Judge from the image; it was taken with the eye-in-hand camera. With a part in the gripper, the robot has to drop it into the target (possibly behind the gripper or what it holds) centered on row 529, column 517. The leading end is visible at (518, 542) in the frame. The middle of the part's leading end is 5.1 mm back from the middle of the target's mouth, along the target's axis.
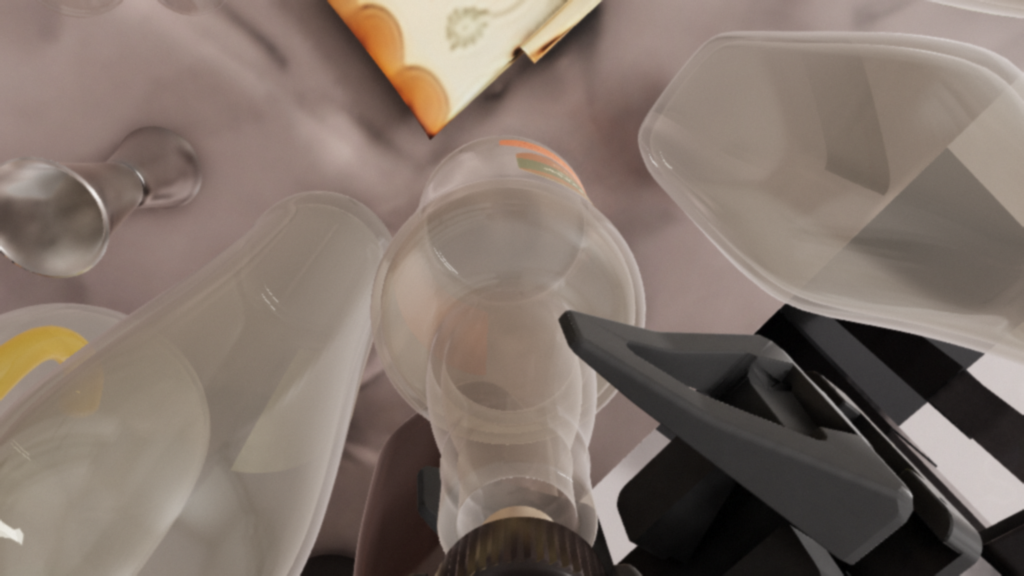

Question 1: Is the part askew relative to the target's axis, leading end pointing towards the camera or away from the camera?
Away
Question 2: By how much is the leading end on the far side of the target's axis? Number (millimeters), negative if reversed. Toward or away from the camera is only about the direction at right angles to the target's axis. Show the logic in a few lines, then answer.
Leading end at (518, 542), target at (517, 529)
Gap along the axis ≈ 5.1 mm
Pushed straight in, it lands at (517, 522)
Its miss has a component of 7.1 px towards the camera
Scale that way ≈ 4.32 px/mm
Offset = 7.1 / 4.32 = 1.6 mm
Final answer: -1.6
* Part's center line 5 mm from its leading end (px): (519, 559)
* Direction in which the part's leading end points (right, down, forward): [-0.01, -0.20, 0.98]
